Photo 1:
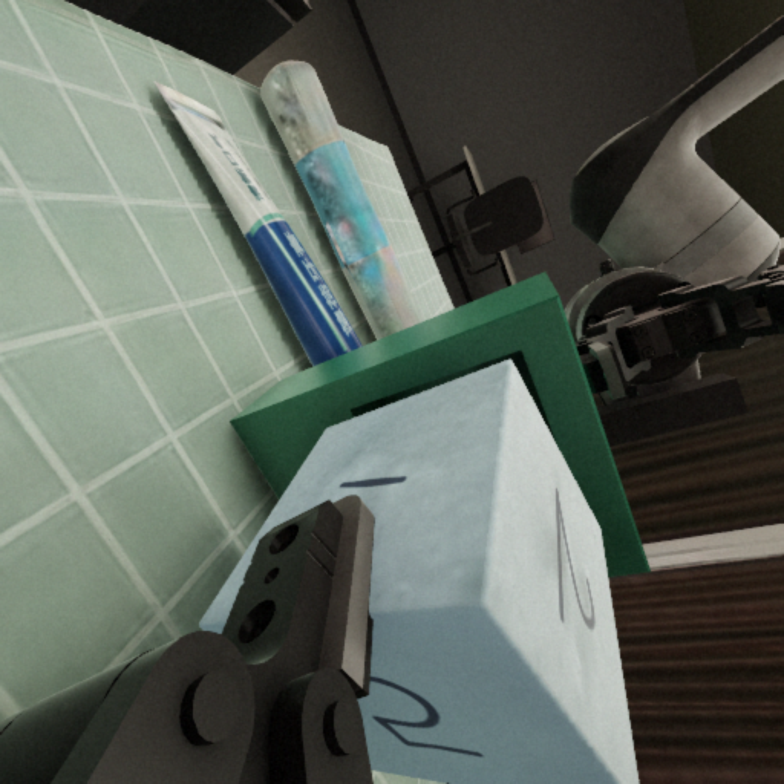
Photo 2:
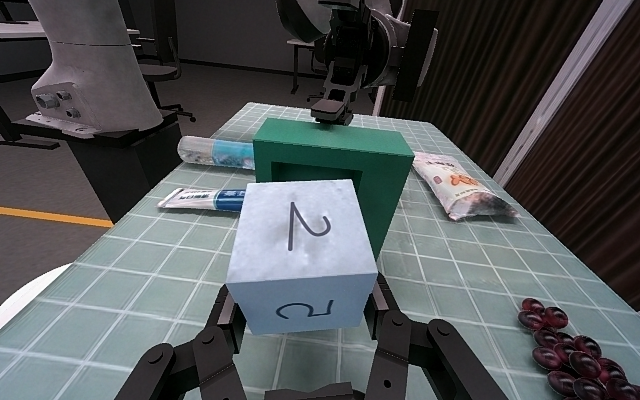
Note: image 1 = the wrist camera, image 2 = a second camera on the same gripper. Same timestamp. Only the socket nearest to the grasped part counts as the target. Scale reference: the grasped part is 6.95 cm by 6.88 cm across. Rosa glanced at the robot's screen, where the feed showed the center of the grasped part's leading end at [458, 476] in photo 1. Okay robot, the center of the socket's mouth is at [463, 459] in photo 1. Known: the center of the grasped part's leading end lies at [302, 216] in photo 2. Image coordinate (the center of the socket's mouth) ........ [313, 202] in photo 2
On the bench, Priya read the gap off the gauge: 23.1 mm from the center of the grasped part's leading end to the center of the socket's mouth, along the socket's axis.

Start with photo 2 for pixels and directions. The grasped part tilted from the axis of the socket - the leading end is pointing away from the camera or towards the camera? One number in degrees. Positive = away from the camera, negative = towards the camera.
-6.1
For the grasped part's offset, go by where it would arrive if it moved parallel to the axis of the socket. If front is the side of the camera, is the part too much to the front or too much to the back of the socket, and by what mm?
Too much to the front, 3 mm.
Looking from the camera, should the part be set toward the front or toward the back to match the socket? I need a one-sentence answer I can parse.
It should be set toward the back.
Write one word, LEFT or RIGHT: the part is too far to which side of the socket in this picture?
LEFT
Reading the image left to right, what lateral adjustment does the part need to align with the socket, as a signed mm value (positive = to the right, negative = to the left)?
+8 mm
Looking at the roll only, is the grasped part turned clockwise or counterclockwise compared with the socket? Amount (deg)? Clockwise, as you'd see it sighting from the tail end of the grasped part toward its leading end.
Counterclockwise, 4.7 degrees
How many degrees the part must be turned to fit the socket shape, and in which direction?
4.7° clockwise
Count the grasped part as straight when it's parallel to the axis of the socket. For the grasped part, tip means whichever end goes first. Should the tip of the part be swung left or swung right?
It should be swung right.
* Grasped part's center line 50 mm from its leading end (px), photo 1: [427, 620]
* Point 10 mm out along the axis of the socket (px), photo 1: [461, 474]
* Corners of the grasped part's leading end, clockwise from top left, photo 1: [325, 427], [511, 357], [601, 528], [424, 554]
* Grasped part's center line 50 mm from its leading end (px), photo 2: [304, 276]
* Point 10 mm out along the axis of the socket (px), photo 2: [312, 209]
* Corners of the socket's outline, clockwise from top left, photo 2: [271, 161], [362, 170], [347, 235], [273, 228]
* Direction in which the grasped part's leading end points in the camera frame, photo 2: [-0.08, -0.68, 0.73]
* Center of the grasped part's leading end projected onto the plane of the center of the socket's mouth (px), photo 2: [304, 198]
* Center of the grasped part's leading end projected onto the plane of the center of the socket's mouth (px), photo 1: [464, 441]
